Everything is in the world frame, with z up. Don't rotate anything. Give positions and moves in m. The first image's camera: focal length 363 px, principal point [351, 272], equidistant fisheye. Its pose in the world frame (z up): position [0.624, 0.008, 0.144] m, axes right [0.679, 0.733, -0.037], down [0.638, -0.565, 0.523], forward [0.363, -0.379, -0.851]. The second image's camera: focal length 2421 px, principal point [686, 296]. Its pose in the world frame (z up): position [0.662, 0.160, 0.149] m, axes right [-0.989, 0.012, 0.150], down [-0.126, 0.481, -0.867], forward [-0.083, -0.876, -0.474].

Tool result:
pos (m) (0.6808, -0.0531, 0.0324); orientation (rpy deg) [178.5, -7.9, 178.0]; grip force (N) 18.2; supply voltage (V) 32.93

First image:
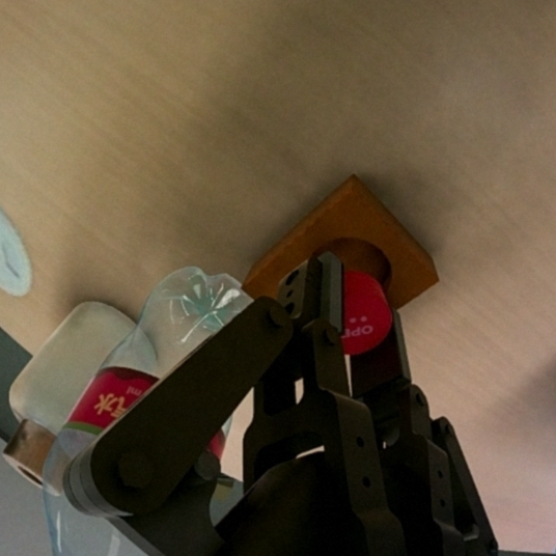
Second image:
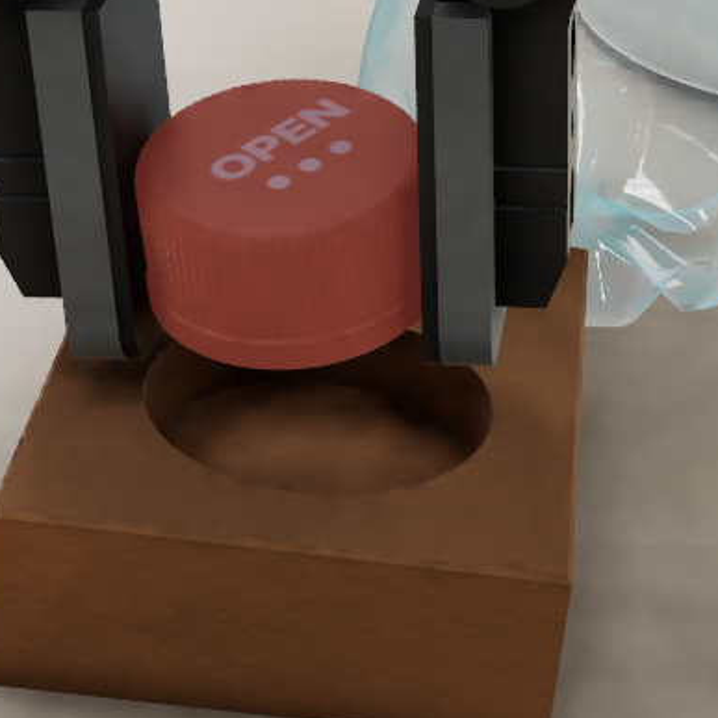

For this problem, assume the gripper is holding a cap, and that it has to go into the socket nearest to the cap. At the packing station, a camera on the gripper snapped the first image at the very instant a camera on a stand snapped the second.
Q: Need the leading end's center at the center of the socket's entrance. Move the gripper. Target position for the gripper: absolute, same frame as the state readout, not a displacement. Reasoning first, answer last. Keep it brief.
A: Now at (0.6808, -0.0531, 0.0324)
Move by (-0.0037, 0.0037, -0.0113)
x: 0.6808 - 0.0037 = 0.6771
y: -0.0531 + 0.0037 = -0.0494
z: 0.0324 - 0.0113 = 0.0211
Answer: (0.6771, -0.0494, 0.0211)

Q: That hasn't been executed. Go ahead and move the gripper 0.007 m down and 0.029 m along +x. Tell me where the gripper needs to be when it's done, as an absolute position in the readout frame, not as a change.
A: (0.7098, -0.0531, 0.0254)

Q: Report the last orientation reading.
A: [178.5, -7.9, 178.0]
